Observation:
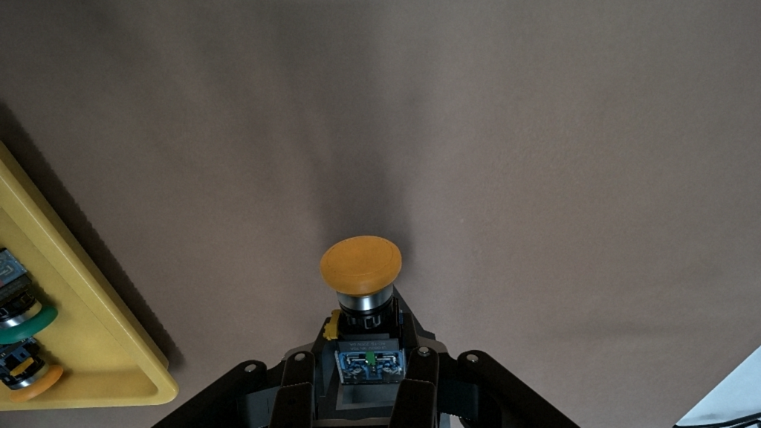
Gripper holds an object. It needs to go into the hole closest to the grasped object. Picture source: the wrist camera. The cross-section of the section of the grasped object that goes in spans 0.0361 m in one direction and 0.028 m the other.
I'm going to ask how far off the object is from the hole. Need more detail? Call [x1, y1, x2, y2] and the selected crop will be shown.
[220, 168, 480, 428]
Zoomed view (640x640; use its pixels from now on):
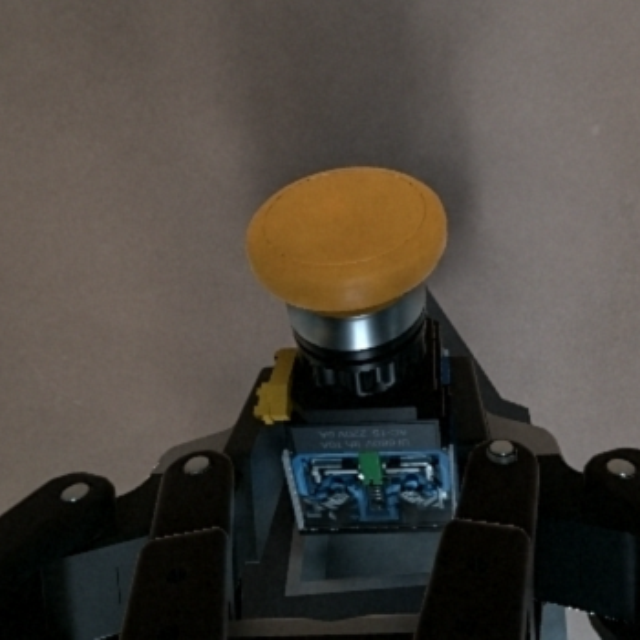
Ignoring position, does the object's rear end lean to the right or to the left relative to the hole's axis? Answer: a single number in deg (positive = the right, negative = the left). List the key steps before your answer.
Leading end at [382, 475]
50 mm back along its center line: [359, 319]
If it were straight, that would be at [340, 334]
The difference has a component of 23.4 px to the right
At about 4.88 px/mm, that's 23.4 / 4.88 = 4.8 mm
Its rear end leans asin(4.8 / 50) = 6° that way, so its leading end points to the left
=> 6
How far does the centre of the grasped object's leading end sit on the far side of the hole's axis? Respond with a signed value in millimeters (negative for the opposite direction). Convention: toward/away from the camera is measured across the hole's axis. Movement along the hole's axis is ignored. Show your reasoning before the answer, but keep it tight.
Leading end at [382, 475], hole at [390, 500]
Gap along the axis ≈ 5.5 mm
Pushed straight in, it lands at [386, 488]
Its miss has a component of 12.4 px further from the camera
Scale that way ≈ 3.97 px/mm
Offset = 12.4 / 3.97 = 3.1 mm
=> 3.1
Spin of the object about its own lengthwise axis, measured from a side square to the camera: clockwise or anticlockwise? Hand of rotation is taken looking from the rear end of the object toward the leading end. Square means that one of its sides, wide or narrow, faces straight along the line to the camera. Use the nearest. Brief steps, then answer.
Across its leading end, its midline runs from [308, 478] to [456, 473]
Square to the camera, that would run from [308, 490] to [454, 461]
So it's rolled about 10° clockwise
=> Clockwise
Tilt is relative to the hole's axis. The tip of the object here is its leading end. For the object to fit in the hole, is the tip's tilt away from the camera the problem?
No
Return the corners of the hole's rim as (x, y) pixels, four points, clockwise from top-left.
[315, 445], [467, 430], [481, 567], [299, 582]
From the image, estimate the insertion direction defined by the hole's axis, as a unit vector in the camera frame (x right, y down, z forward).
[0.16, 0.86, 0.49]
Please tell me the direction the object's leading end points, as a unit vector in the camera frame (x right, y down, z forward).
[0.09, 0.90, 0.43]
